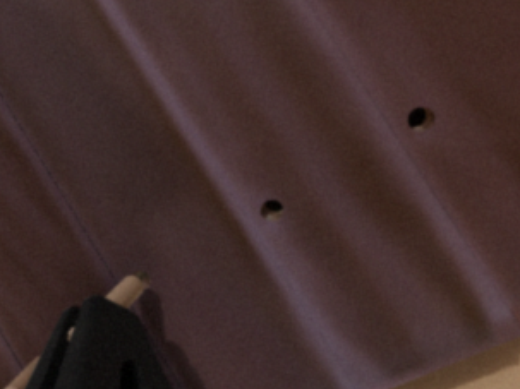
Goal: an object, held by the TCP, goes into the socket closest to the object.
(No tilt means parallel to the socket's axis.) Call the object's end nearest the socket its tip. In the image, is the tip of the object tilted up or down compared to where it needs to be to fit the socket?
up

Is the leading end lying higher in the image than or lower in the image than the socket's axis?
Higher

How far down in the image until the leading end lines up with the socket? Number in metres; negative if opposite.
0.002

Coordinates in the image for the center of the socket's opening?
[140, 280]

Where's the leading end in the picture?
[134, 284]

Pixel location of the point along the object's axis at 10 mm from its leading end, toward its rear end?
[117, 301]

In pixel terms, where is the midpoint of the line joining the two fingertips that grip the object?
[99, 309]

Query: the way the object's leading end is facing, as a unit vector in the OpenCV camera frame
[0.44, -0.23, 0.87]

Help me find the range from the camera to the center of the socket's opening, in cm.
16.7 cm

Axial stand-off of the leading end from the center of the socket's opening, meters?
0.008 m

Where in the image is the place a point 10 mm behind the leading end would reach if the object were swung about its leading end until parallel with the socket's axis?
[122, 298]

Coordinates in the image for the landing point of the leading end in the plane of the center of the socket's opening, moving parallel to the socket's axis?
[142, 275]

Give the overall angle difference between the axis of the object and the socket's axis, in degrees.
9.6 deg
